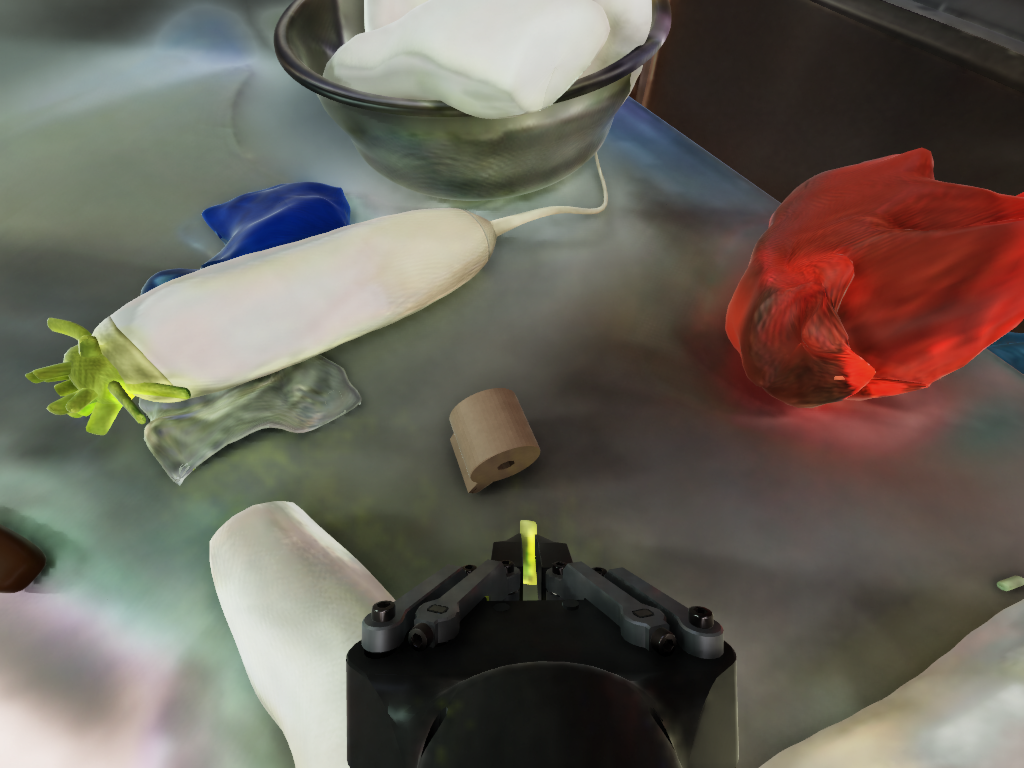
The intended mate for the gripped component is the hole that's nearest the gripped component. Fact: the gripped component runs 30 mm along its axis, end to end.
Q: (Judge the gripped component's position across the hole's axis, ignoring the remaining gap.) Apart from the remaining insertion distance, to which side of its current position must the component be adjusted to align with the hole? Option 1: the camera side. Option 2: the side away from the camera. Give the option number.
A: 2
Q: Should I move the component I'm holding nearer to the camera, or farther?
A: I should move it farther.
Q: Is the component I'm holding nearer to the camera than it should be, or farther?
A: It's nearer than it should be.
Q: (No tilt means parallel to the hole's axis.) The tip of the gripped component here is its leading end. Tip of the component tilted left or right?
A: Right
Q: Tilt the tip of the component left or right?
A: Left
